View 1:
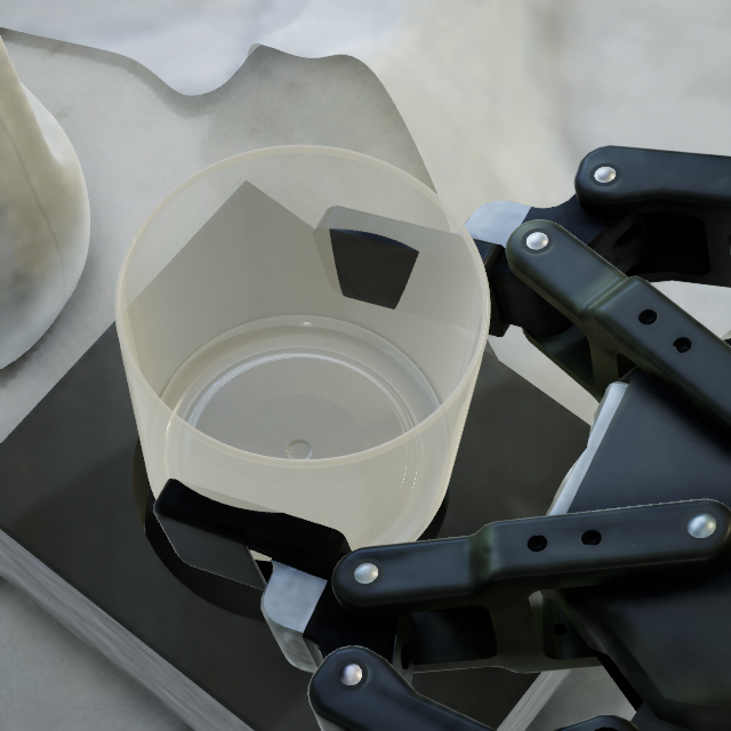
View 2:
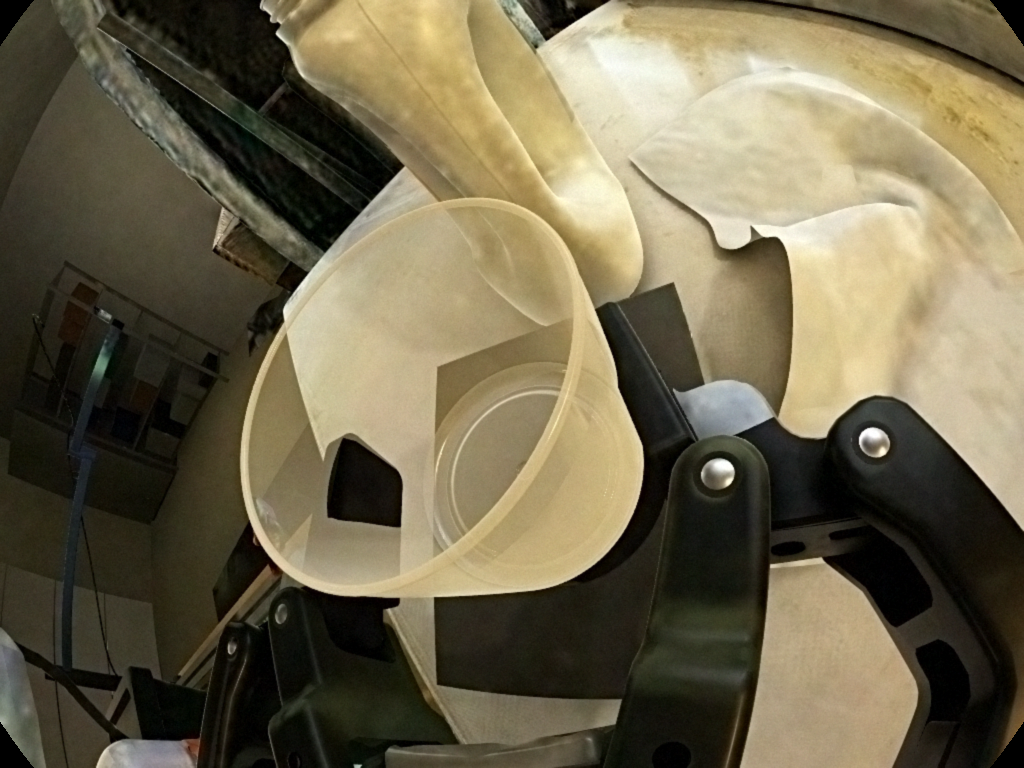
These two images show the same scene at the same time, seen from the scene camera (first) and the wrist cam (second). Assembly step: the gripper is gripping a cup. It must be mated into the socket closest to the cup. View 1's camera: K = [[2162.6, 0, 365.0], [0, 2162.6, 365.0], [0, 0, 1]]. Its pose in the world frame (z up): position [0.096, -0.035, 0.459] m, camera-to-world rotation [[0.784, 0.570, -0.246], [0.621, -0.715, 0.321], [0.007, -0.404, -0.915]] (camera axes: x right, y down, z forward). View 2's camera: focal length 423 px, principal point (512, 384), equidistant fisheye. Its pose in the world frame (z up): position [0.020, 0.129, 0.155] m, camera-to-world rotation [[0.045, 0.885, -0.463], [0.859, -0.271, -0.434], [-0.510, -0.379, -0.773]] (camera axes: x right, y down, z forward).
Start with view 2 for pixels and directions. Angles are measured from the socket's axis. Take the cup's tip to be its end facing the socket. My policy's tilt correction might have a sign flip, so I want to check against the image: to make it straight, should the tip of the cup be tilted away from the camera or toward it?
The tip should be tilted toward the camera.
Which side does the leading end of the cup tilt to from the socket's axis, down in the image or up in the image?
down
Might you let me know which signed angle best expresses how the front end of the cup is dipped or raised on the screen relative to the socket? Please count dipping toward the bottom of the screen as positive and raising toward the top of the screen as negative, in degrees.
+5°
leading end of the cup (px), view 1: (299, 454)
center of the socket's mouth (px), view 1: (292, 469)
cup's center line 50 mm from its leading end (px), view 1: (302, 326)
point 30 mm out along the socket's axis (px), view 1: (288, 413)
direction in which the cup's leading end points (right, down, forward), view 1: [-0.04, 0.49, 0.87]
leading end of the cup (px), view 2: (527, 472)
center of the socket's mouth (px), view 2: (556, 472)
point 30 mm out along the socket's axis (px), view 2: (500, 445)
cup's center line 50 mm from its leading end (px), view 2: (403, 388)
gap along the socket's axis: 15.6 mm
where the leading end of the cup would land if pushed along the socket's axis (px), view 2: (553, 483)
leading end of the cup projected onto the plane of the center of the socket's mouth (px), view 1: (300, 482)
